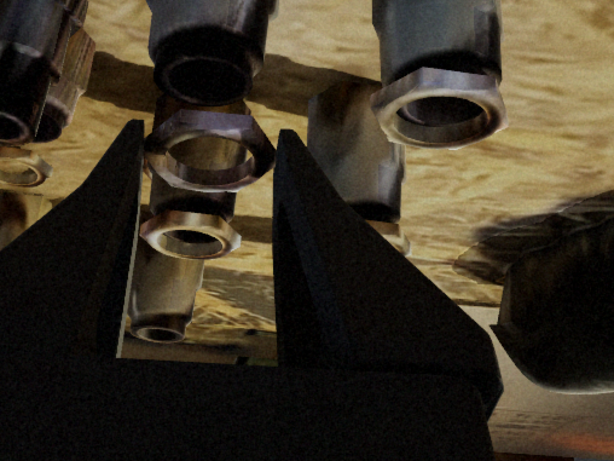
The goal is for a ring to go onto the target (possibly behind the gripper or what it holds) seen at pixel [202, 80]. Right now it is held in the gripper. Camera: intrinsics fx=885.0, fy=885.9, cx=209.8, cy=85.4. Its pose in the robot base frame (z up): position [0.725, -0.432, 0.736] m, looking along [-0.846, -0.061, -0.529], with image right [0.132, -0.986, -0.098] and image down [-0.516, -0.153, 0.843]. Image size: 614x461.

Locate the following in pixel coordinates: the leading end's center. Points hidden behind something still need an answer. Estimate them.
(210, 146)

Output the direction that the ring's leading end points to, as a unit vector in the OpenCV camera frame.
[0.04, -0.80, 0.60]

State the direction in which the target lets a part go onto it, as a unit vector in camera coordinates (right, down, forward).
[0.10, -0.84, 0.53]

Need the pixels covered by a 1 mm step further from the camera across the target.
2.5

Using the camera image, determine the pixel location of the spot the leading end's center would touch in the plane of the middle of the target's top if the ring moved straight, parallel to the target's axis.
(215, 103)

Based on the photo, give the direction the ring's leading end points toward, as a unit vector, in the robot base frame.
[-0.09, 0.05, -0.99]

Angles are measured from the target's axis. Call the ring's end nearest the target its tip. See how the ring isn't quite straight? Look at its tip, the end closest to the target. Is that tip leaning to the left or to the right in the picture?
Left

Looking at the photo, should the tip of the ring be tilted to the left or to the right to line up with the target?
To the right.

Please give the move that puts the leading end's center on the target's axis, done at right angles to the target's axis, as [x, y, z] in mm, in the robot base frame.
[8.3, 3.8, 0.0]

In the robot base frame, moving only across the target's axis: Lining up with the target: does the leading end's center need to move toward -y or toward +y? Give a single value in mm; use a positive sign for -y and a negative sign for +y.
-3.8

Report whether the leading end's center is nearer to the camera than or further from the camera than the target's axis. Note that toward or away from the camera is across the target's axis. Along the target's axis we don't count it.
further

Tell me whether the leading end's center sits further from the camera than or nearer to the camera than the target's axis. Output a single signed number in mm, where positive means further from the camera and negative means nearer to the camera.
8.5

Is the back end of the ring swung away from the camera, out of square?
No

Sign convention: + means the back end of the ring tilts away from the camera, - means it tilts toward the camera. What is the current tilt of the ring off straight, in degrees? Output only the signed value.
-5

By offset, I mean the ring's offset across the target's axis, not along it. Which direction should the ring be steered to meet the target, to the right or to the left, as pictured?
It should be steered to the left.

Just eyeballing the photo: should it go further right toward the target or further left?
It should go further left.

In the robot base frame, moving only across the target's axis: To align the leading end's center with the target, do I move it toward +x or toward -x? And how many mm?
8.3 mm +x

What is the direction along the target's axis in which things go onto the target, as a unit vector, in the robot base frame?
[0.00, 0.00, -1.00]
